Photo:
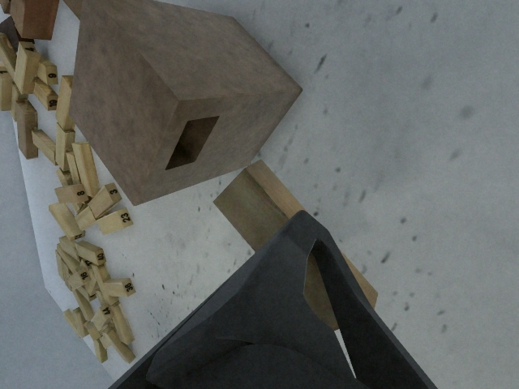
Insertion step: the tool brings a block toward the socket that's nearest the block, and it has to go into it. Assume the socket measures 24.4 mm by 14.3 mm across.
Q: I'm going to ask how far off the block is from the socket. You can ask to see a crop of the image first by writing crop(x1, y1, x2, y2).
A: crop(150, 90, 430, 370)
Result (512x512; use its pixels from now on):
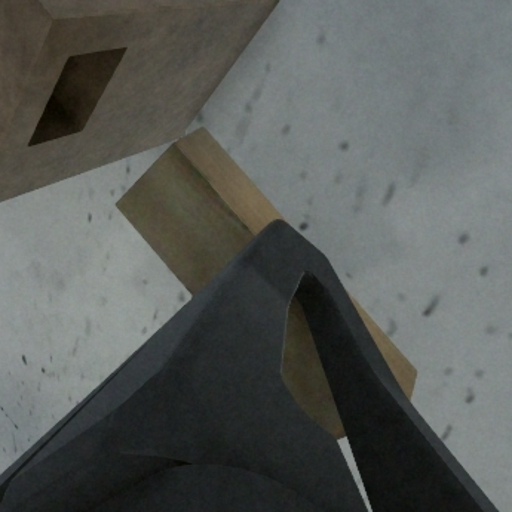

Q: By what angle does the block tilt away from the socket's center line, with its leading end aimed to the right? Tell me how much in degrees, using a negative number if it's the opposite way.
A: -1

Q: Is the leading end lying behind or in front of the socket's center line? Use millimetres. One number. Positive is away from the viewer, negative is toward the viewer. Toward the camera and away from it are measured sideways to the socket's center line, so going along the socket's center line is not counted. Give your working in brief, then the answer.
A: Leading end at x=158, y=165, socket at x=76, y=98
Gap along the axis ≈ 16.5 mm
Pushed straight in, it lands at x=111, y=109
Its miss has a component of 30.7 px away from the viewer
Scale that way ≈ 2.17 px/mm
Offset = 30.7 / 2.17 = 14.1 mm
Final answer: 14.1

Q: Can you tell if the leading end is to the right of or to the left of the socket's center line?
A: Right

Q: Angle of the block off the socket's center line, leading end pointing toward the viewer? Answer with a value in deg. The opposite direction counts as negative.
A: 9

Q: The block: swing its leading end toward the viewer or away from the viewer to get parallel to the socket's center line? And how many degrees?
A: 9° away

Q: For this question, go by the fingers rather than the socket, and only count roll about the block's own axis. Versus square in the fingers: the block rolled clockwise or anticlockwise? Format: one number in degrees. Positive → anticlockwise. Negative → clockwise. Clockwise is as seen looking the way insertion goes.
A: 6

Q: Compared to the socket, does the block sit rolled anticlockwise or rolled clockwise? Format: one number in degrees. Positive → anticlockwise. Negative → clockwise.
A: -5
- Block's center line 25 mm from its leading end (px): x=235, y=255
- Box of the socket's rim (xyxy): [26, 46, 128, 147]
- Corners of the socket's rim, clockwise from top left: x=69, y=55, x=128, y=46, x=81, y=131, x=26, y=147
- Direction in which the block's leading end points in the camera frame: [-0.65, -0.76, 0.05]
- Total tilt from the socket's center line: 9°
